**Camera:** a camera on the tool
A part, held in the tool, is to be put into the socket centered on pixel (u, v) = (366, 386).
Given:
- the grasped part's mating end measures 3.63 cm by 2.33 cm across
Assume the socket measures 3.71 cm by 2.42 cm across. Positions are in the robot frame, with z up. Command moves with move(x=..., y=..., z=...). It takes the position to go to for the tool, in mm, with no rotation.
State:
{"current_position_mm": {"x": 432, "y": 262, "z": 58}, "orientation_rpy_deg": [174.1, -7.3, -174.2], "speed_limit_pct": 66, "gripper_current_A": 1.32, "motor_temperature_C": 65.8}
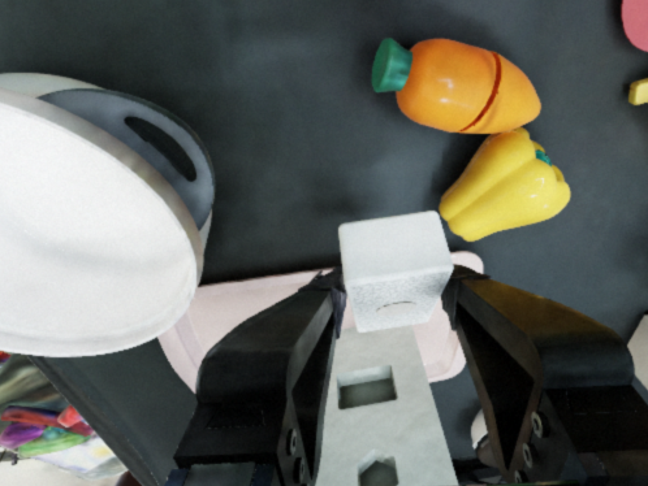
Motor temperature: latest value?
65.8 C

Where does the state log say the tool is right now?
{"x": 432, "y": 262, "z": 58}
